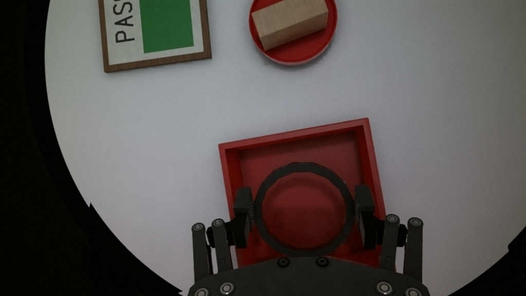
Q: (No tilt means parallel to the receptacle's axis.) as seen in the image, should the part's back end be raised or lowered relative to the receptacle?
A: it should be raised.
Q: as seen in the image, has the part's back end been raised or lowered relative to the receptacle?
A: it's been lowered.
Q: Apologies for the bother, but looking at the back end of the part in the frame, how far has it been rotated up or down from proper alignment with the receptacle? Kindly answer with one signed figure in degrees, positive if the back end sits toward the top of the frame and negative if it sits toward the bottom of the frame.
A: -12°
